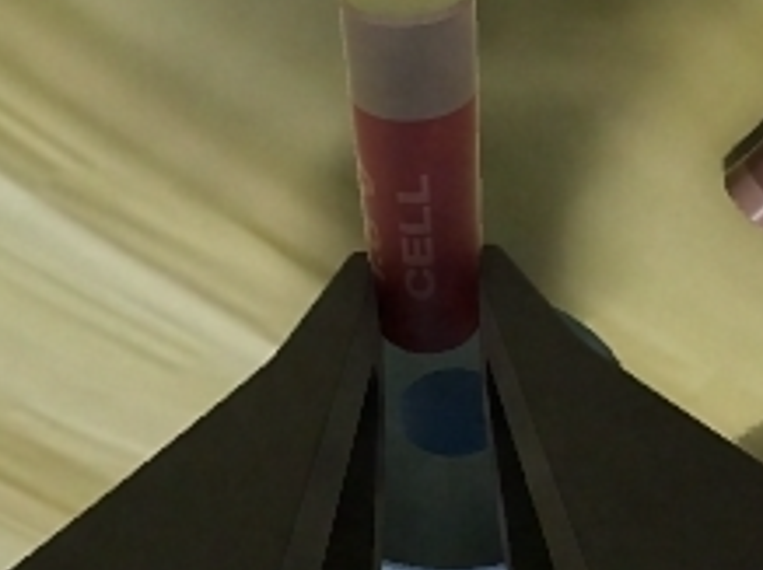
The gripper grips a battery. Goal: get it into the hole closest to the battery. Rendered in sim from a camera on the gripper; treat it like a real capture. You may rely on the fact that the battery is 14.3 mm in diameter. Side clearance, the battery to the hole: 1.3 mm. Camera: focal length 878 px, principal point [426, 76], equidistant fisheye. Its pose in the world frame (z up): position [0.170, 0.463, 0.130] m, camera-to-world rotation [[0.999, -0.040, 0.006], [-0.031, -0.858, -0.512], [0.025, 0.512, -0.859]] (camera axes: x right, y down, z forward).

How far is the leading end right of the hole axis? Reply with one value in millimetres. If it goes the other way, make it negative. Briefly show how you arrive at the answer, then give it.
Leading end at [429, 323], hole at [454, 410]
Gap along the axis ≈ 16.7 mm
Pushed straight in, it lands at [434, 397]
Its miss has a component of 19.0 px left
Scale that way ≈ 6.71 px/mm
Offset = 19.0 / 6.71 = 2.8 mm
Final answer: -2.8
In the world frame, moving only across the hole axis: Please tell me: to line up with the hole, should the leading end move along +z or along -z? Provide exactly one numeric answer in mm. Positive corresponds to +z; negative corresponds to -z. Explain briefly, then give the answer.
Move right ≈ 2.8 mm, along [1.00, 0.01, 0.00]
Move farther from the camera ≈ -2.8 mm, along [0.00, 0.00, -1.00]
z: 2.8 × 0.0 + -2.8 × -1.0 = 2.8 mm
Final answer: 2.8
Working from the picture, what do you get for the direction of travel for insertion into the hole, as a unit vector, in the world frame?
[0.01, -1.00, 0.00]
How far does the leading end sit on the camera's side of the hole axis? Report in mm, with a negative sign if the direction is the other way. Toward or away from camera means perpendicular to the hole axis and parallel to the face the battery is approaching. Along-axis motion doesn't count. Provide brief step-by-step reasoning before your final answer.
Leading end at [429, 323], hole at [454, 410]
Gap along the axis ≈ 16.7 mm
Pushed straight in, it lands at [434, 397]
Its miss has a component of 14.5 px farther from the camera
Scale that way ≈ 5.18 px/mm
Offset = 14.5 / 5.18 = 2.8 mm
Final answer: -2.8
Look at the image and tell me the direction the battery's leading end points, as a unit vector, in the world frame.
[0.02, -1.00, -0.01]
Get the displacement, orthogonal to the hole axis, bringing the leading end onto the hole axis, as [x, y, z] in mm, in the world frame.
[2.8, 0.0, 2.8]
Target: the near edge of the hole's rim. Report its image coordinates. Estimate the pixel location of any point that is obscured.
[456, 456]
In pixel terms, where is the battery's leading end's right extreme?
[480, 320]
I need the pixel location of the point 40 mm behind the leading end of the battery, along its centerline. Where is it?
[412, 74]
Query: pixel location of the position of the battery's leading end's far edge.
[428, 287]
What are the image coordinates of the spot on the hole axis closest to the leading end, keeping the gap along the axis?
[451, 336]
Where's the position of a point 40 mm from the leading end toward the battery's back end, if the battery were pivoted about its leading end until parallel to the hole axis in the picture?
[414, 72]
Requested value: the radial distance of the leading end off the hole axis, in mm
4.0 mm
